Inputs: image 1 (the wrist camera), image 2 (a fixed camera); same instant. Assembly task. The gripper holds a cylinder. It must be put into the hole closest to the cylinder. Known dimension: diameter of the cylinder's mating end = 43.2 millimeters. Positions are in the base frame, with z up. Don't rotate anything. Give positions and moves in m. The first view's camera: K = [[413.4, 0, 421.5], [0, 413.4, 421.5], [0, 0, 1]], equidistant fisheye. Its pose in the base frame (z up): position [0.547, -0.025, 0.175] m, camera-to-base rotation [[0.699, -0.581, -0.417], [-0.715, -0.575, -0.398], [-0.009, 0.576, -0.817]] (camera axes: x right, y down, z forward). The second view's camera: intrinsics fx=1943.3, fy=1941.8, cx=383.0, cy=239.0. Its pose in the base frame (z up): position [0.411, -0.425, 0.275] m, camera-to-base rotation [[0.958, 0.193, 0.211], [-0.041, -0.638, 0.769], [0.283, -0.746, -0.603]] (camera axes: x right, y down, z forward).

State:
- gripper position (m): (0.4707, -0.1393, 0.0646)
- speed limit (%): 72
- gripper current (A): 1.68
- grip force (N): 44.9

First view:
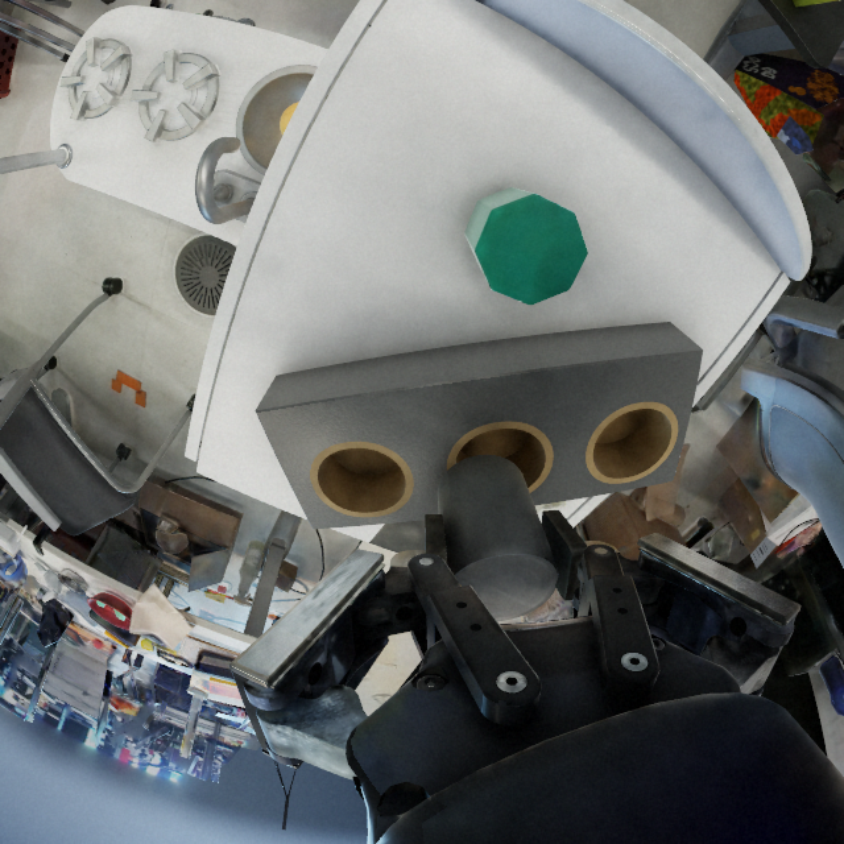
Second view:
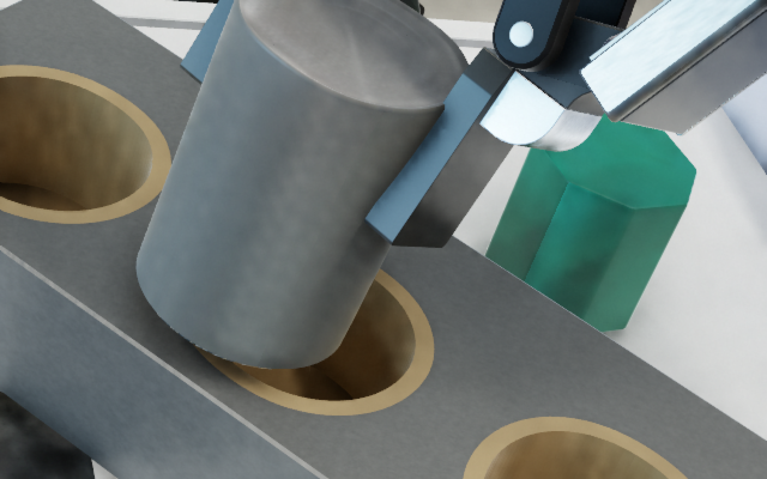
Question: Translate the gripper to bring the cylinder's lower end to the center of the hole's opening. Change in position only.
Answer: (0.0145, 0.0020, -0.0046)
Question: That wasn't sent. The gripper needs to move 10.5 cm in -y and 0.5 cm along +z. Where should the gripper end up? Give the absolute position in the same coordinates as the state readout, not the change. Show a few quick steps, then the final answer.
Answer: Now at (0.4707, -0.1393, 0.0646)
Move by (0.0000, -0.1050, 0.0050)
x: 0.4707 + 0.0000 = 0.4707
y: -0.1393 - 0.1050 = -0.2443
z: 0.0646 + 0.0050 = 0.0696
So: (0.4707, -0.2443, 0.0696)
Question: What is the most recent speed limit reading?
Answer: 72%
